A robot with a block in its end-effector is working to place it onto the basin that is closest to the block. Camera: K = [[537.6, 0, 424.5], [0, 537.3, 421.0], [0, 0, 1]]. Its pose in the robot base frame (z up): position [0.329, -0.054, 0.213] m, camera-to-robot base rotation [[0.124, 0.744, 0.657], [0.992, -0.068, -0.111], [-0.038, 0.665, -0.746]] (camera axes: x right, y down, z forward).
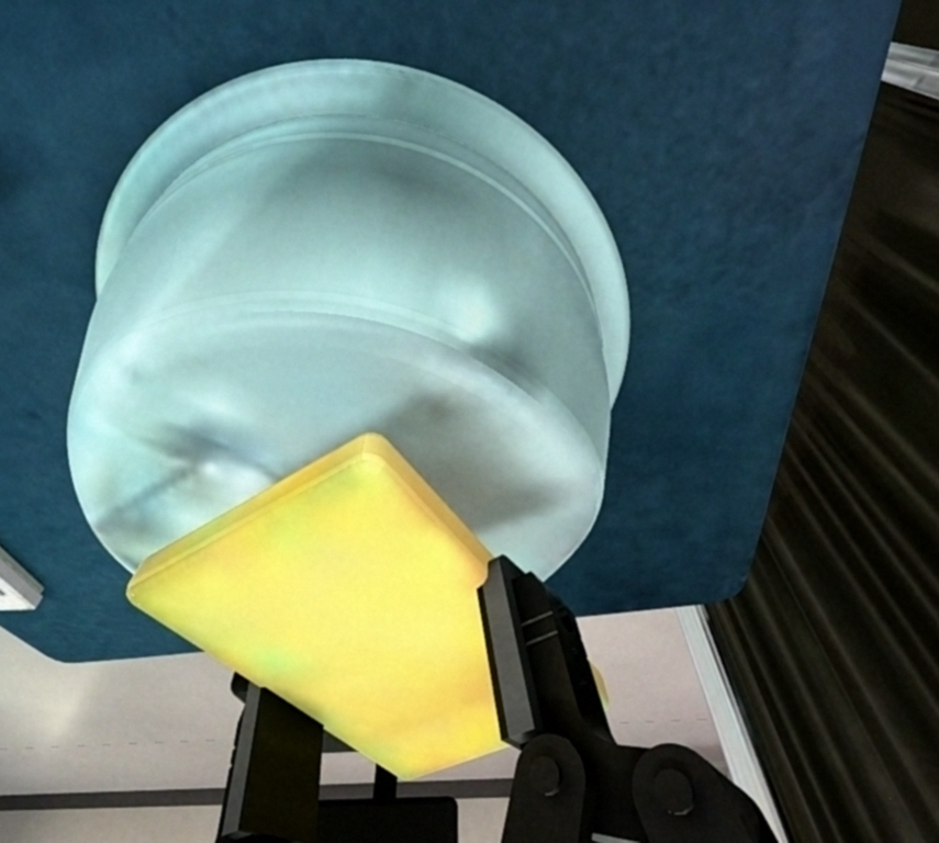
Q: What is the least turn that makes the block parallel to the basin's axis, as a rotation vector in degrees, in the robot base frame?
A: [2, 9, 0]

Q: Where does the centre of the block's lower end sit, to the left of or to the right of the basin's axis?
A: Right

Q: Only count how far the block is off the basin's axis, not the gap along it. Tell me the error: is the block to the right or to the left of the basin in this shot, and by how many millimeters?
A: To the right, 20.3 millimeters

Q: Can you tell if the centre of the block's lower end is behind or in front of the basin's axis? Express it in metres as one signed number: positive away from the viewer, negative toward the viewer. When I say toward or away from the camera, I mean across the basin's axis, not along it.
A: -0.0305

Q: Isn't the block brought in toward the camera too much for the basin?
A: Yes

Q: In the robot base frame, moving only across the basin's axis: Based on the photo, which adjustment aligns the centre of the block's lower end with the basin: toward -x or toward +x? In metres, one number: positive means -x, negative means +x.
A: -0.0235

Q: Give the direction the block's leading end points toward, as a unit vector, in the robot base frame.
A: [0.15, -0.04, -0.99]

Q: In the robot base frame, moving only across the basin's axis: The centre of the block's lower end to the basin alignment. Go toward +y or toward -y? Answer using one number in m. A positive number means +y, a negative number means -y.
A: -0.0282

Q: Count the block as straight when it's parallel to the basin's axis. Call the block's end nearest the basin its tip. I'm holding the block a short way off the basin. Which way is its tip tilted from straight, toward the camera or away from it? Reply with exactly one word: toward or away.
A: away

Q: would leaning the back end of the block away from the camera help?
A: yes
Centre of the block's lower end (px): [390, 619]
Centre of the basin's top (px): [334, 539]
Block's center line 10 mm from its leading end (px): [388, 654]
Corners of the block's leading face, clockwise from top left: [142, 559], [368, 415], [604, 671], [405, 744]
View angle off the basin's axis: 55°
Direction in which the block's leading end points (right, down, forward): [0.02, -0.54, 0.84]
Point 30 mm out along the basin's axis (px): [318, 618]
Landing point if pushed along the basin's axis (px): [402, 491]
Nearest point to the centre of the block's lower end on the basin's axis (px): [310, 661]
